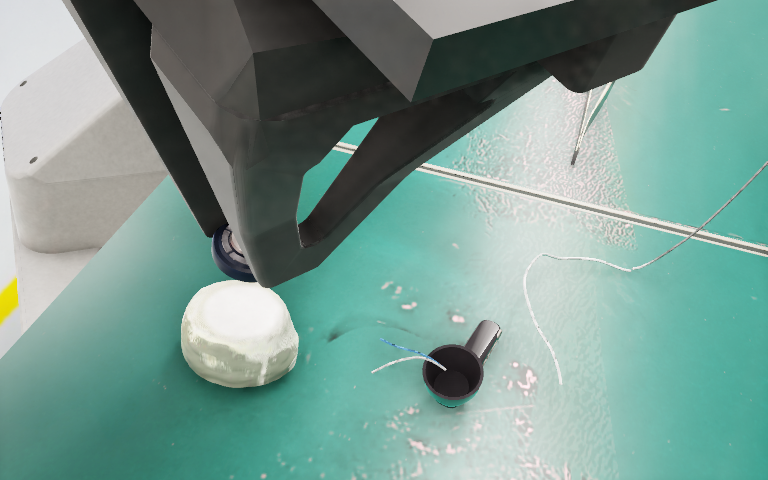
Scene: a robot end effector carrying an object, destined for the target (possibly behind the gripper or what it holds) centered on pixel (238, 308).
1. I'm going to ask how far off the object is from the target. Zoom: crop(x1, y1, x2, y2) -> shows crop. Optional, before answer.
crop(160, 180, 380, 400)
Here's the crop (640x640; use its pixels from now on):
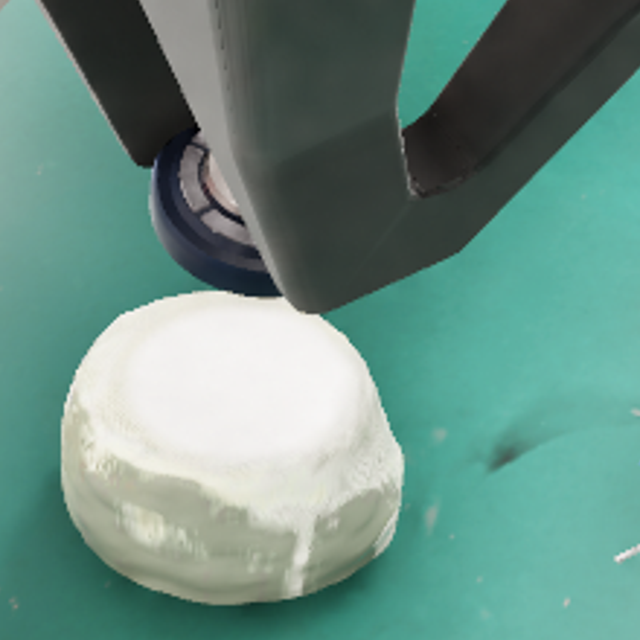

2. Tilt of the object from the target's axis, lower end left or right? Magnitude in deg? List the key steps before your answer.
Lower end at [259, 211]
10 mm back along its center line: [279, 124]
If it were straight, that would be at [261, 103]
The difference has a component of 18.1 px right
At about 14.37 px/mm, that's 18.1 / 14.37 = 1.3 mm
Its tail end leans asin(1.3 / 10) = 7° that way, so its lower end points left
=> left, 7°

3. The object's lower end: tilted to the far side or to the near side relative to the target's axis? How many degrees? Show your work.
If it were straight, the object would be seen about 50° from end-on
It's seen about 39° from end-on
Its tail end leans 50 - 39 = 11° to the near side, so its lower end points to the far side
=> far side, 11°

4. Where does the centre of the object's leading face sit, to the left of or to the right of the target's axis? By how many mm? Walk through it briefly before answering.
Lower end at [259, 211], target at [226, 375]
Gap along the axis ≈ 16.7 mm
Pushed straight on, it lands at [255, 375]
Its miss has a component of 28.5 px right
Scale that way ≈ 13.02 px/mm
Offset = 28.5 / 13.02 = 2.2 mm
=> right, 2.2 mm
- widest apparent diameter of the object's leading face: 221 px
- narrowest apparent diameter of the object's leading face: 168 px
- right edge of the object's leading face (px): [367, 222]
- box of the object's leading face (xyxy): [147, 128, 367, 300]
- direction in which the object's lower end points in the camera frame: [-0.27, 0.63, 0.73]
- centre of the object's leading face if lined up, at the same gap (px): [228, 210]
